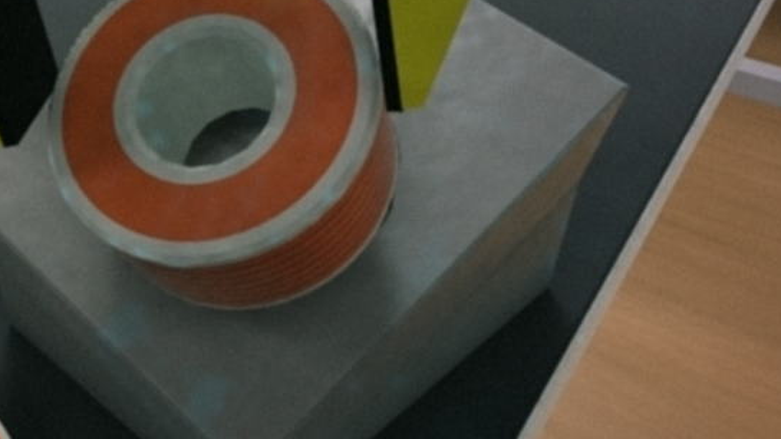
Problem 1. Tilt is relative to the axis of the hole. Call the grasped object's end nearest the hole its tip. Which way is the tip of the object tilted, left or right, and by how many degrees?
Right, 12 degrees
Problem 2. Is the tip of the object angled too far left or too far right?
Too far right
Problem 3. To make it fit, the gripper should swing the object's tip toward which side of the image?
Left
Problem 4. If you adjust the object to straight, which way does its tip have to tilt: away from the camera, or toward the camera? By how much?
Toward the camera, 6 degrees
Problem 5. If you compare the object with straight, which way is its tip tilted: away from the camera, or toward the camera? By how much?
Away from the camera, 6 degrees
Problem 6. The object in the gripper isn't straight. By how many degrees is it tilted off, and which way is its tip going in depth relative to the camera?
6°, tip away from the camera
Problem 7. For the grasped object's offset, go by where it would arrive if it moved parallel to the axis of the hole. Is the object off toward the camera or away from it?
toward
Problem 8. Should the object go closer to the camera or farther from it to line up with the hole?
Farther
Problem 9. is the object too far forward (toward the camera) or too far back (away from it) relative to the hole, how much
too far forward, 7.1 mm
